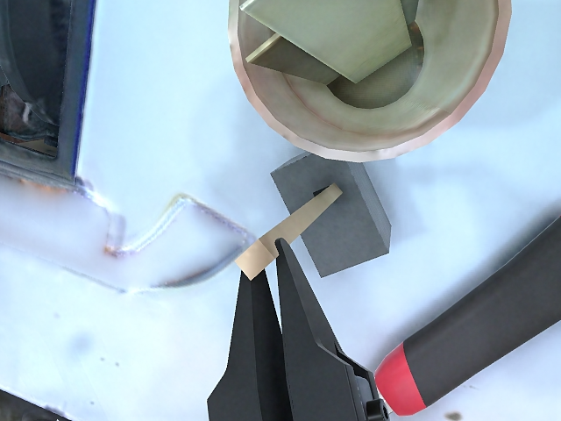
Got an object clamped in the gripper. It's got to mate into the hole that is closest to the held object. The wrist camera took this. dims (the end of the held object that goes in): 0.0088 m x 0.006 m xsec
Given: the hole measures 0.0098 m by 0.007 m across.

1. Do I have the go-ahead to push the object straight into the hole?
Not yet. Tilt the object's rear end 5° toward the bottom of the picture, pivoting on its leading end. Roll it 19° clockwise, as seen from its rear end. Shift the object 3.6 mm to the left and 1.6 mm toward the bottom of the picture. Then guide it straight in.

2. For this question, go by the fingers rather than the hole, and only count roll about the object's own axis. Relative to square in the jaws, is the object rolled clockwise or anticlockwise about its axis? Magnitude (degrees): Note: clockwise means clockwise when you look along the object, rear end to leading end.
21° anticlockwise
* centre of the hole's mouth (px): (324, 195)
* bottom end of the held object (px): (331, 193)
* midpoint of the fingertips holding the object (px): (269, 241)
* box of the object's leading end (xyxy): [320, 182, 343, 204]
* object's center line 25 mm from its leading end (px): (321, 202)
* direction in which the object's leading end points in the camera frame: [0.27, -0.17, 0.95]
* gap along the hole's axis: 2.1 mm
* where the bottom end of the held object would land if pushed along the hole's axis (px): (332, 192)
